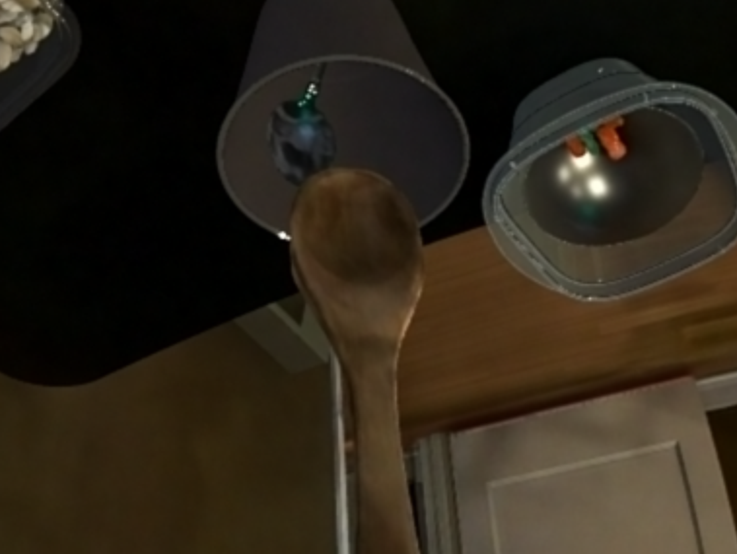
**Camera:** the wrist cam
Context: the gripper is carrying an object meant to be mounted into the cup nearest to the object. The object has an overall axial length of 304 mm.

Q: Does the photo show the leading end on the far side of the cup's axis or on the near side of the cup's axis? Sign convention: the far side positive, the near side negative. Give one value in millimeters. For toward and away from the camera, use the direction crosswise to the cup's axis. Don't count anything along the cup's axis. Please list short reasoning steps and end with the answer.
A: Leading end at x=348, y=173, cup at x=344, y=163
Gap along the axis ≈ 1.2 mm
Pushed straight in, it lands at x=347, y=171
Its miss has a component of 8.5 px to the far side
Scale that way ≈ 1.93 px/mm
Offset = 8.5 / 1.93 = 4.4 mm
Final answer: +4.4
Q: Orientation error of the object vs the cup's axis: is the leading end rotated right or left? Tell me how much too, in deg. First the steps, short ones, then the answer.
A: Leading end at x=348, y=173
50 mm back along its center line: x=358, y=259
If it were straight, that would be at x=356, y=263
The difference has a component of 2.2 px right
At about 2.93 px/mm, that's 2.2 / 2.93 = 0.8 mm
Its rear end leans asin(0.8 / 50) = 1° that way, so its leading end points left
Final answer: 1° left
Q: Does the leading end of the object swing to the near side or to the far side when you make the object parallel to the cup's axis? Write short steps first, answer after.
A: If it were straight, the object would be seen about 39° from end-on
It's seen about 37° from end-on
Its rear end leans 39 - 37 = 2° to the near side, so its leading end points to the far side
Final answer: Near side
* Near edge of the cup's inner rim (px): x=333, y=61
